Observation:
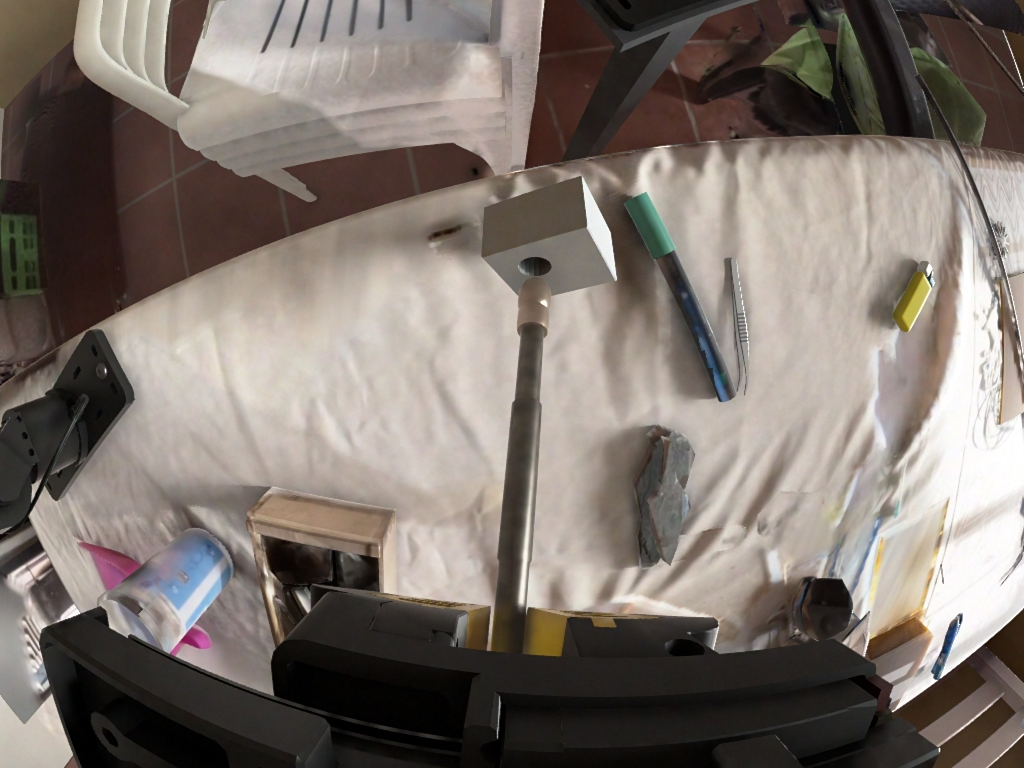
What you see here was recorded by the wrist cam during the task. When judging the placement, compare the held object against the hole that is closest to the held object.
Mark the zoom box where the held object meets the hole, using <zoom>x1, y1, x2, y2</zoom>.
<zoom>470, 220, 670, 420</zoom>
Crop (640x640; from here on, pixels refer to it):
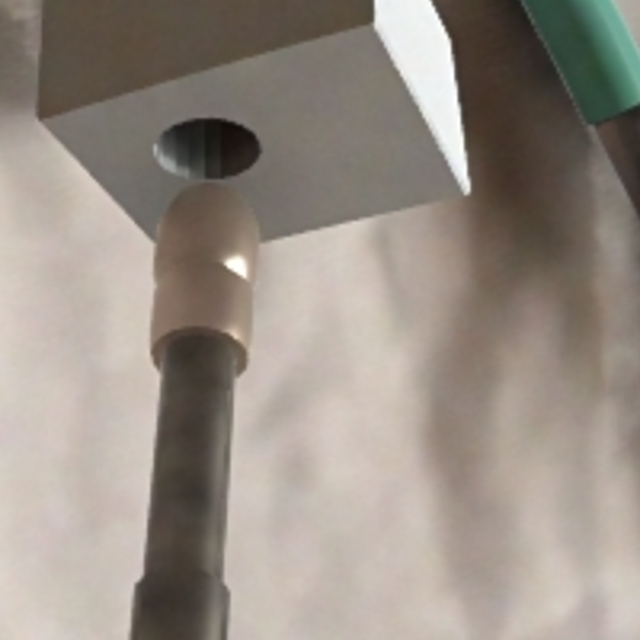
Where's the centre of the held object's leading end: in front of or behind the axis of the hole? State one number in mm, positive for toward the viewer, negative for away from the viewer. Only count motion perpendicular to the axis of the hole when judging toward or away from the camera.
-3.0
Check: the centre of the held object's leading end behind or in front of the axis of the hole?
behind
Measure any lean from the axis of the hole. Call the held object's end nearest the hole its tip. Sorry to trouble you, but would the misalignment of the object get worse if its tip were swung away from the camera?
Yes
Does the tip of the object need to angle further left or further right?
Further left
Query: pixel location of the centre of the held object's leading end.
(210, 204)
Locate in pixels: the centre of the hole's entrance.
(207, 150)
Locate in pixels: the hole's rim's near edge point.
(206, 117)
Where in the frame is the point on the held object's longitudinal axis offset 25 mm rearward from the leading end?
(200, 353)
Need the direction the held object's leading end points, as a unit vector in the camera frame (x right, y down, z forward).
[0.08, -0.84, 0.53]
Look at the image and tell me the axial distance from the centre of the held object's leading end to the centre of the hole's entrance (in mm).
6.6
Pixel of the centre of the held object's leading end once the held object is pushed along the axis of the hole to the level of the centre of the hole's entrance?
(209, 163)
